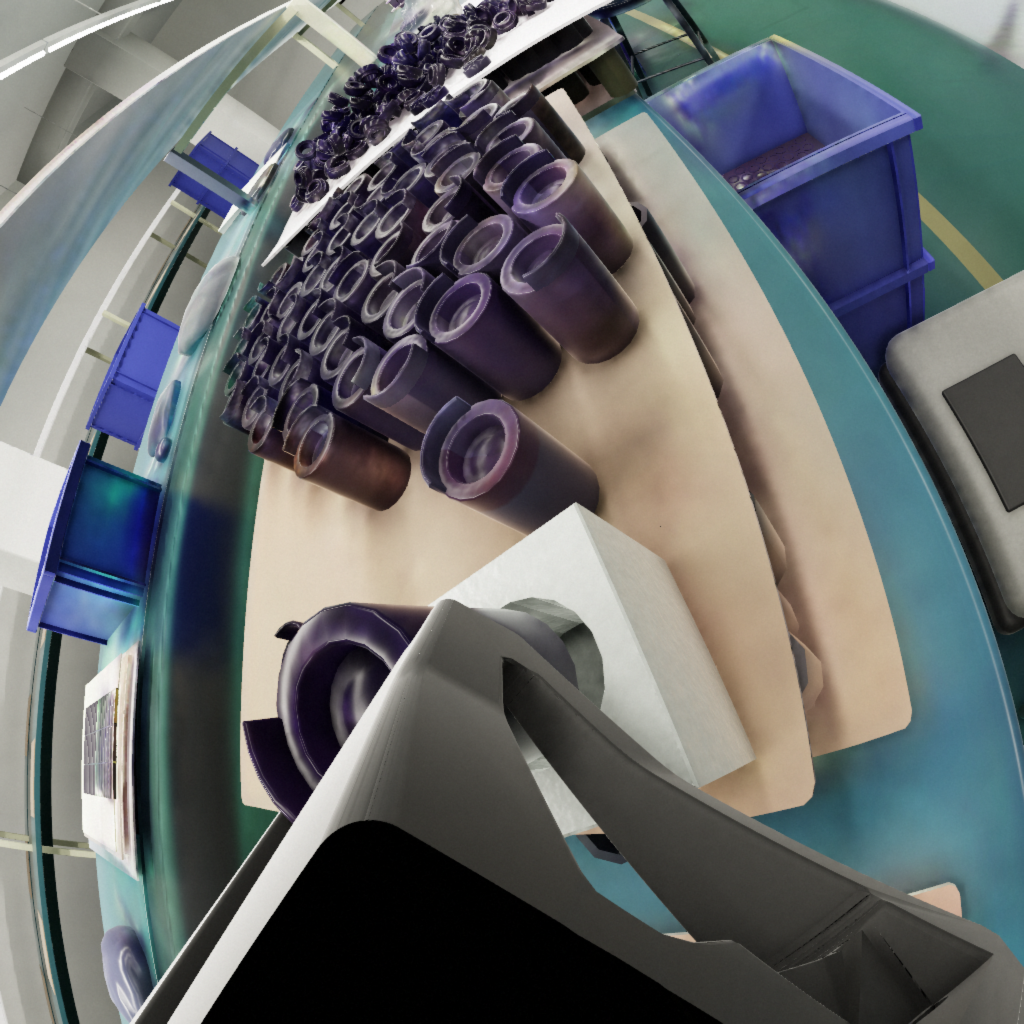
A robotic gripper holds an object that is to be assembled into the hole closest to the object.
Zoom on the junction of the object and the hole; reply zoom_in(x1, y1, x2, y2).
zoom_in(250, 400, 750, 900)
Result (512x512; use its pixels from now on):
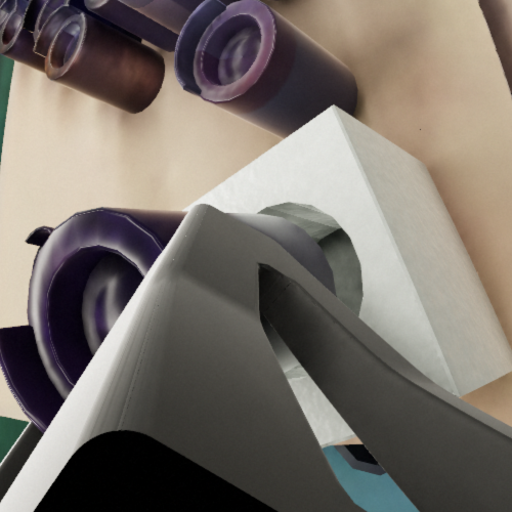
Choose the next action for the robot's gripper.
Swing the object's tail end 9° toward the top of the picture and 10° to the far side, pivoting on its leading end. Move the object 1.7 mm to the near side. Then guide it straight in.
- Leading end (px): [261, 293]
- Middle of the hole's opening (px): [281, 290]
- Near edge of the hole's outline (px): [363, 297]
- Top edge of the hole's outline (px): [290, 201]
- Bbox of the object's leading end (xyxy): [195, 214, 337, 370]
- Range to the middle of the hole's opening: 10.7 cm
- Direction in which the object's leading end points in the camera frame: [0.46, 0.17, 0.87]
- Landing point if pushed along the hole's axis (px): [273, 294]
